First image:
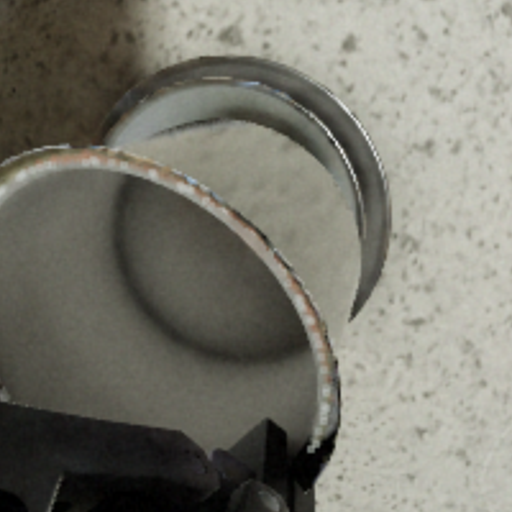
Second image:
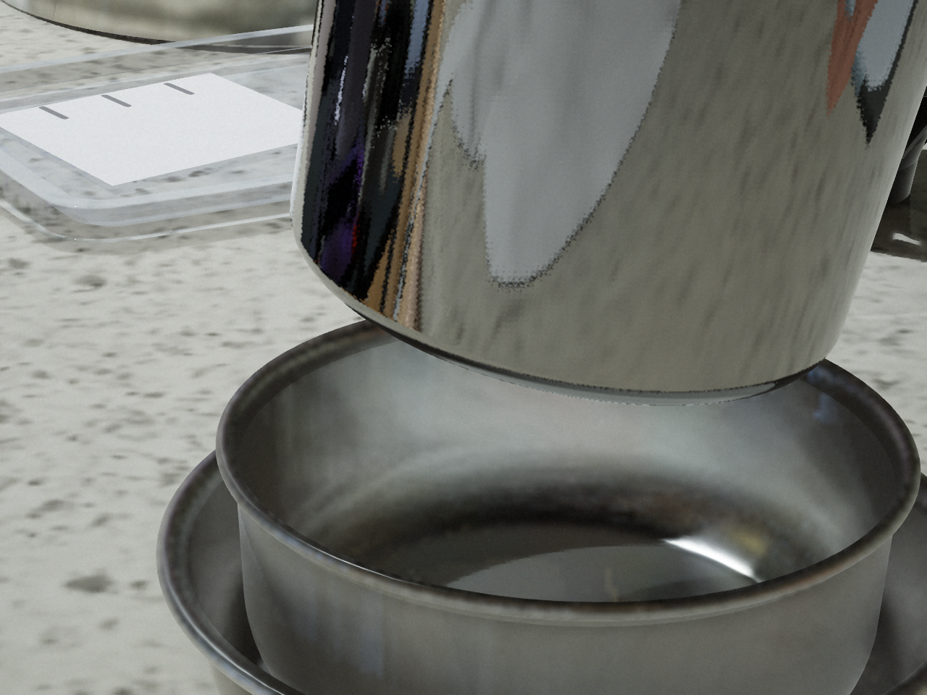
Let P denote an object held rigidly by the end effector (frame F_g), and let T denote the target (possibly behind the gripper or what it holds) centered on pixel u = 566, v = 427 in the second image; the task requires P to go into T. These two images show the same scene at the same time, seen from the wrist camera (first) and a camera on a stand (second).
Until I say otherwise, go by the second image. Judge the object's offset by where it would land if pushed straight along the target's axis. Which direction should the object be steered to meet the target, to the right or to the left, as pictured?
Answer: It should be steered to the right.

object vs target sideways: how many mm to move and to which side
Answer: 1.5 mm, right

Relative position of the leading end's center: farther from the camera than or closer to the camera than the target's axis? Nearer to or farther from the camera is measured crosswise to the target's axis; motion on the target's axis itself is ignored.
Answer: farther

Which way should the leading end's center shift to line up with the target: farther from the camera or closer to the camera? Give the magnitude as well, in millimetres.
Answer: 10.8 mm closer

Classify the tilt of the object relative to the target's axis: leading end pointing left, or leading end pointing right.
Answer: left

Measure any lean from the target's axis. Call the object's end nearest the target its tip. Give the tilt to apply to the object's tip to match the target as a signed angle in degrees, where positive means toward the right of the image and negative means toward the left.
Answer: +10°

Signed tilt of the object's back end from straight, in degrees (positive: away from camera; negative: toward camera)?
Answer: -4°

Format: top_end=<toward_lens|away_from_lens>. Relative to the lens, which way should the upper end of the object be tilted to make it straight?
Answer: top_end=away_from_lens
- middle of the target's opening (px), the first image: [215, 225]
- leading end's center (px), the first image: [229, 248]
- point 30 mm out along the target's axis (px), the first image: [193, 243]
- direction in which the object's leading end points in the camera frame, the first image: [0.33, -0.14, 0.93]
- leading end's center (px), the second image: [563, 269]
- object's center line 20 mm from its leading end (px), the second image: [590, 155]
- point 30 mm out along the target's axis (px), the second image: [573, 252]
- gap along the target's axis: 22.9 mm
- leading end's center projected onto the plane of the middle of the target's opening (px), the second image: [558, 398]
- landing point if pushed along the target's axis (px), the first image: [243, 233]

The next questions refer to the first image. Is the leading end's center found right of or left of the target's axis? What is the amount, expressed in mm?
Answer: 10.6 mm right
